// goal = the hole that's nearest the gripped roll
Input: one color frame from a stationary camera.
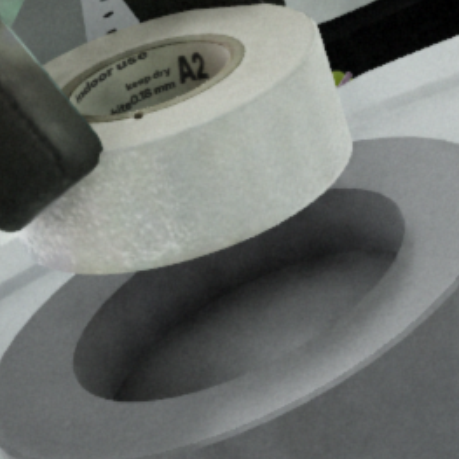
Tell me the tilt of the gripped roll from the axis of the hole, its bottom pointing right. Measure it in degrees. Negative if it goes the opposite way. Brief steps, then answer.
Bottom at [186, 191]
20 mm back along its center line: [148, 77]
If it were straight, that would be at [131, 84]
The difference has a component of 19.1 px right
At about 6.47 px/mm, that's 19.1 / 6.47 = 3.0 mm
Its tail end leans asin(3.0 / 20) = 9° that way, so its bottom points left
So: -9

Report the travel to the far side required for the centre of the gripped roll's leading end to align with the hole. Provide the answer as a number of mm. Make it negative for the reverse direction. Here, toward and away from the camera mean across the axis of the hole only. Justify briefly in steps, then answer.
Bottom at [186, 191], hole at [236, 291]
Gap along the axis ≈ 18.9 mm
Pushed straight in, it lands at [236, 288]
Its miss has a component of 2.4 px to the far side
Scale that way ≈ 2.54 px/mm
Offset = 2.4 / 2.54 = 0.9 mm
So: -0.9
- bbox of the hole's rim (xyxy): [72, 188, 403, 401]
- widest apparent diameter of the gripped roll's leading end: 346 px
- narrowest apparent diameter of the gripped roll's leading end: 128 px
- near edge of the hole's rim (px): [273, 361]
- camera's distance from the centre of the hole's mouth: 46.7 cm
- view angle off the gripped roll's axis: 68°
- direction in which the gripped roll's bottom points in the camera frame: [0.29, 0.87, 0.39]
